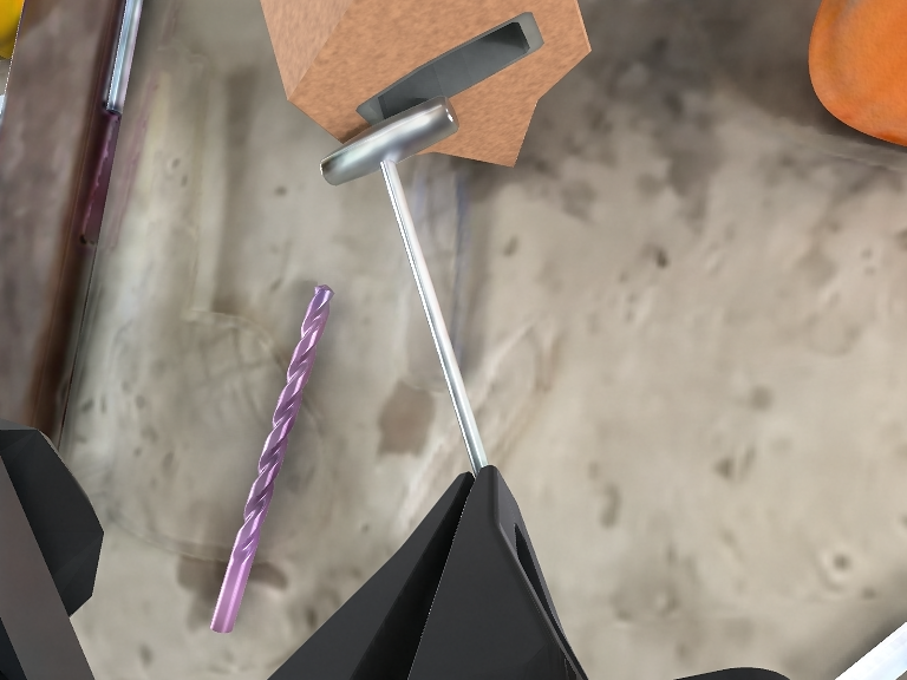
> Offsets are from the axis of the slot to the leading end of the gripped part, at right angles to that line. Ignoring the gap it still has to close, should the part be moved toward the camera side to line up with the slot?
Yes
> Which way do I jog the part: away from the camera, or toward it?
toward
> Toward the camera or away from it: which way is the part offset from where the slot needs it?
Away
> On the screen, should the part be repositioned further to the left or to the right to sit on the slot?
It should be repositioned further to the right.
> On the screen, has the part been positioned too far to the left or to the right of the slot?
It has been positioned too far to the left.
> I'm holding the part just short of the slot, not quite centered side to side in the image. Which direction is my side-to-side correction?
Rightward.
